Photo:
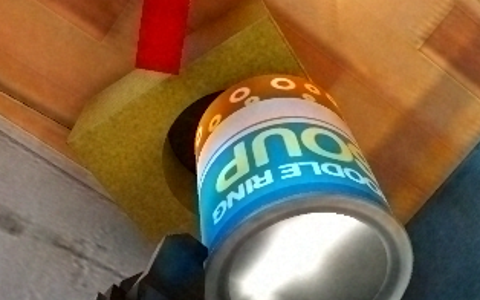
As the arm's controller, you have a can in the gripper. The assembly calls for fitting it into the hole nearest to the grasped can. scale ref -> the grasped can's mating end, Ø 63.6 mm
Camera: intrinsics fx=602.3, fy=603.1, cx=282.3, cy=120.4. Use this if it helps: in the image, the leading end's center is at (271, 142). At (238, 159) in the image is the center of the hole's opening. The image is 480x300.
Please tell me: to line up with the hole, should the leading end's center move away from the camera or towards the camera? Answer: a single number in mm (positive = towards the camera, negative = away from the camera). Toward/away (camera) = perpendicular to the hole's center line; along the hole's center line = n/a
-8.3

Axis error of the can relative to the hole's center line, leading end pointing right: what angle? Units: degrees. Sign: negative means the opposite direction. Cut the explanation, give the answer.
-0.9

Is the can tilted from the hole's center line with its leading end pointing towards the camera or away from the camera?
towards

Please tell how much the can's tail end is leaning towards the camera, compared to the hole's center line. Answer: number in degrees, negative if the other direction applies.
-8.9

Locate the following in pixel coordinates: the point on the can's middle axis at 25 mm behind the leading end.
(281, 176)

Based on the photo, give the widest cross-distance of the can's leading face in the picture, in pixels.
151

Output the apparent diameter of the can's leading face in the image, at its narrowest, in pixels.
127

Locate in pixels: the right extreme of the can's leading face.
(344, 127)

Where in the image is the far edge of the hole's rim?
(251, 223)

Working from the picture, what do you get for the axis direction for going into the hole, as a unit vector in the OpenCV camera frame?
[-0.13, -0.36, 0.92]

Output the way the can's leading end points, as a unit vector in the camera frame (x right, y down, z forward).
[-0.16, -0.49, 0.85]

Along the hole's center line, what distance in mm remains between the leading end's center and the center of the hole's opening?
7.9 mm

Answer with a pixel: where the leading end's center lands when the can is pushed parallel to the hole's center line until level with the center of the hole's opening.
(269, 135)

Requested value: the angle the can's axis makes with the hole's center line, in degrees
9.0
